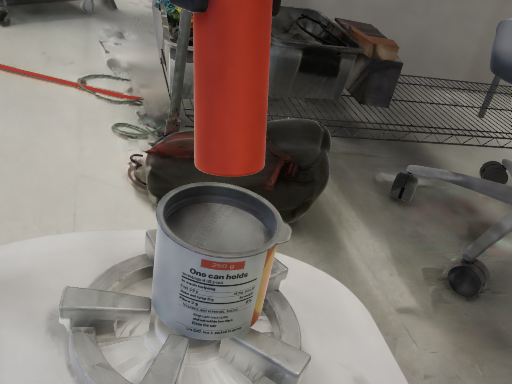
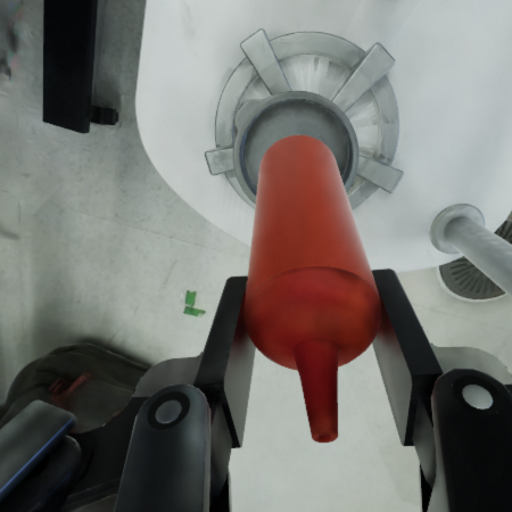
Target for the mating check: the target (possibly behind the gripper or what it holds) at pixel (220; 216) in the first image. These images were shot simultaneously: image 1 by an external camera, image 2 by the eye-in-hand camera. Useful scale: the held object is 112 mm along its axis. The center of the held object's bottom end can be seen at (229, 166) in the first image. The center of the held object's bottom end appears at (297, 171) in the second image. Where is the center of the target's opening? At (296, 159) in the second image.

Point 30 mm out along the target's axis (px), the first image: (230, 166)
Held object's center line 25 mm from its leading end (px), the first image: (230, 115)
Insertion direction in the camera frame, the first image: [-0.18, 0.84, 0.51]
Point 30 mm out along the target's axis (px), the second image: (297, 172)
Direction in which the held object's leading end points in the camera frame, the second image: [-0.02, -0.62, 0.78]
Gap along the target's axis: 3.03 cm
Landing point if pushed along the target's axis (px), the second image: (296, 159)
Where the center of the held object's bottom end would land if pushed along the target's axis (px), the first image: (220, 216)
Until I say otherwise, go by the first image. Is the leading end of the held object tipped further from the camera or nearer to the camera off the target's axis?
Nearer
